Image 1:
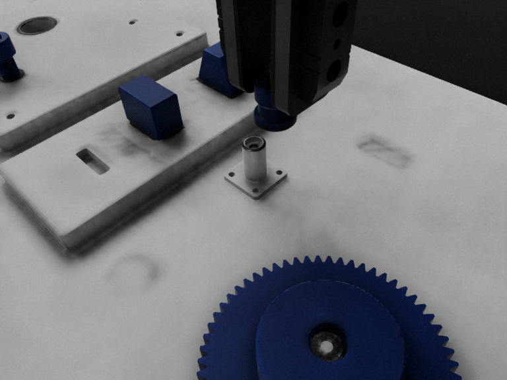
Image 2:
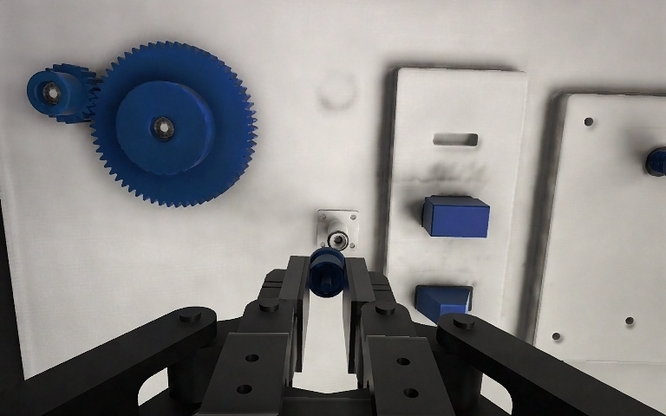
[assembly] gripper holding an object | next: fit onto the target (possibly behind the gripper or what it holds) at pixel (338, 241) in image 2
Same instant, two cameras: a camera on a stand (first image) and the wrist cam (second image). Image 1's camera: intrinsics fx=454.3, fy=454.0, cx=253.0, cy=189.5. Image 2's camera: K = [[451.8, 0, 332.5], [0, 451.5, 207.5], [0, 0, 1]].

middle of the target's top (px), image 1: (253, 142)
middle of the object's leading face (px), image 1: (275, 119)
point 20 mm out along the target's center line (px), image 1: (250, 93)
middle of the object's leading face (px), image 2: (327, 264)
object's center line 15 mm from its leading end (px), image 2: (326, 280)
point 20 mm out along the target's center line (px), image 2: (338, 258)
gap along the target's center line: 8.1 mm
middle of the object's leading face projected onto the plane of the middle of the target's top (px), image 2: (327, 257)
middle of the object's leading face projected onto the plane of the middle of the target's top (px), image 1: (275, 137)
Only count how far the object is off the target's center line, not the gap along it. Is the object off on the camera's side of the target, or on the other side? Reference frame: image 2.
the other side
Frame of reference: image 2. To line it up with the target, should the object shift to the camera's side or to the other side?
the camera's side
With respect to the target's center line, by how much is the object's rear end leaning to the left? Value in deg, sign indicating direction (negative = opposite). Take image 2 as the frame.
0
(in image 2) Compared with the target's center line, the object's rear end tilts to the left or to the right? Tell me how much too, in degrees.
0°
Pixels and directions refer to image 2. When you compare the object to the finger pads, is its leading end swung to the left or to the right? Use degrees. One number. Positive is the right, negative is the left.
+1
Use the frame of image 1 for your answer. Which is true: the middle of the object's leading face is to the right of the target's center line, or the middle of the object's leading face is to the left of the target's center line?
right
